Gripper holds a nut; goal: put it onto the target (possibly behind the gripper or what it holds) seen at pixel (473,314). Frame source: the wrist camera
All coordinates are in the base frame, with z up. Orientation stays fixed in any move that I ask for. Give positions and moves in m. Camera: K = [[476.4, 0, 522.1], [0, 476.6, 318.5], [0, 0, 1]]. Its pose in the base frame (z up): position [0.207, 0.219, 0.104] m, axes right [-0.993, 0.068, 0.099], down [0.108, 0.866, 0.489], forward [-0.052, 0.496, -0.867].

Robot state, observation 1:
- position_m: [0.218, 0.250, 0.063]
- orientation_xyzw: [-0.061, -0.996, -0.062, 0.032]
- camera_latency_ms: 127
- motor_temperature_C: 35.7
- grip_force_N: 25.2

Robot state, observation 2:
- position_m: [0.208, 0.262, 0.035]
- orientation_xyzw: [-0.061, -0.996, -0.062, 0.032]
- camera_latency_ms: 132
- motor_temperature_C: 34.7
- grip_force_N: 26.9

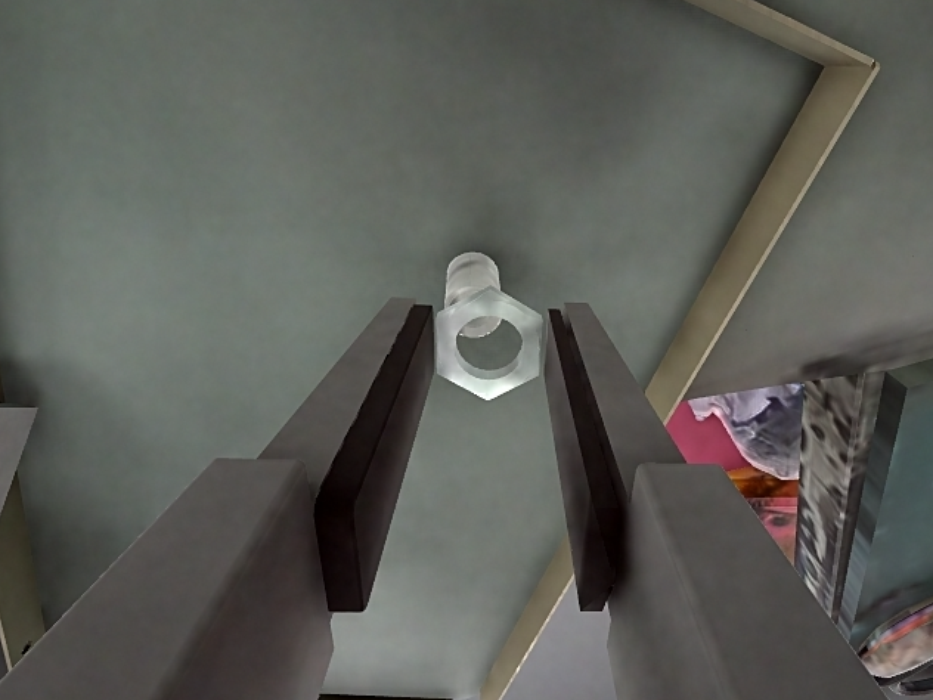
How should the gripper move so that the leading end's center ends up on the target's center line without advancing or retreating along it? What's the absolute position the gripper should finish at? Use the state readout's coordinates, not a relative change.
[0.211, 0.262, 0.035]
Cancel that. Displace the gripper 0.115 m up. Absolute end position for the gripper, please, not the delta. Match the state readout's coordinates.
[0.208, 0.262, 0.150]
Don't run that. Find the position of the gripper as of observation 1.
[0.218, 0.250, 0.063]
